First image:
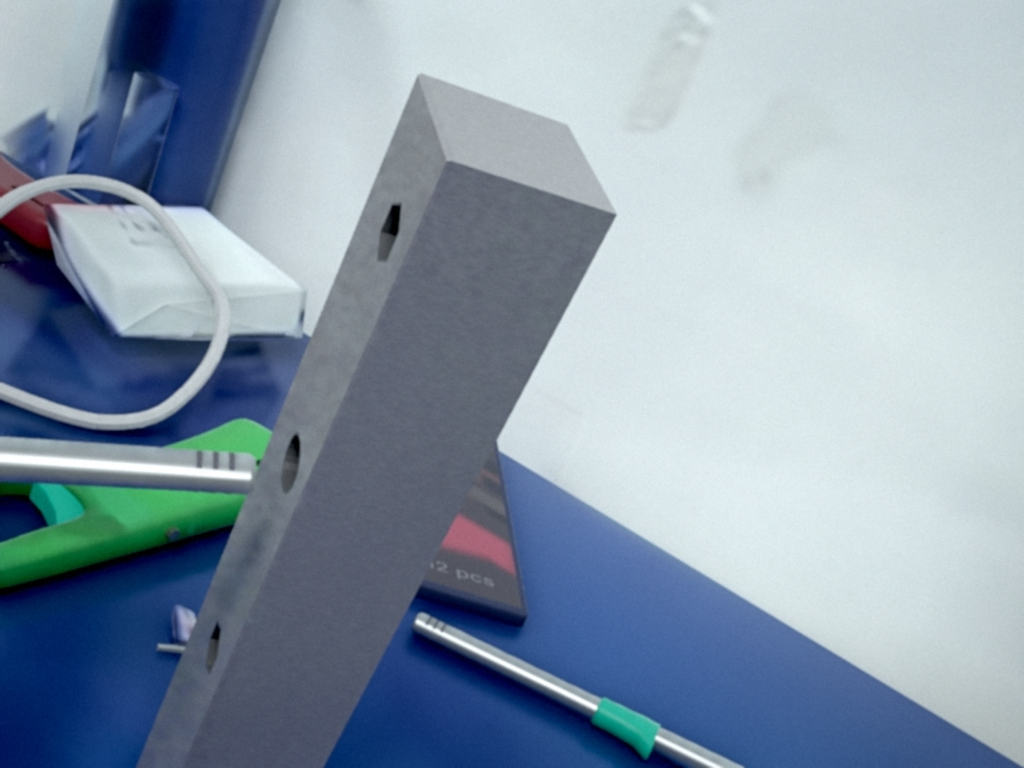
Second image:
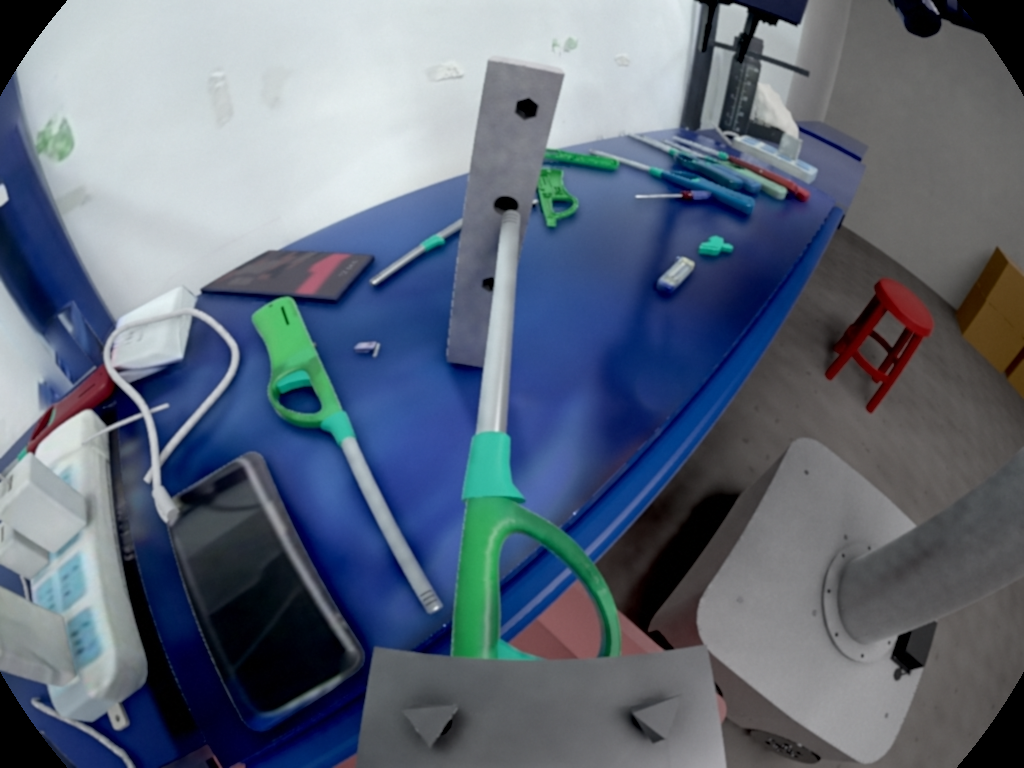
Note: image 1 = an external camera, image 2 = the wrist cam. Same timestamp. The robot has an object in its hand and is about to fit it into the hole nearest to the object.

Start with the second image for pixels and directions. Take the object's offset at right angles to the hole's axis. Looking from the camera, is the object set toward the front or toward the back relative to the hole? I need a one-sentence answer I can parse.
It is set toward the back.

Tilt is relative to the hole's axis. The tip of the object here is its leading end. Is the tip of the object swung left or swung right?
It's swung left.

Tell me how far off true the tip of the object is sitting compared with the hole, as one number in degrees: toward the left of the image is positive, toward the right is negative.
2°

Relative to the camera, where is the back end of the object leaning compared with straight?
Away from the camera

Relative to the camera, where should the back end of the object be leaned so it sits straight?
Toward the camera

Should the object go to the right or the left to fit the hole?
It should go to the left.

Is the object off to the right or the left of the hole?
It's off to the right.
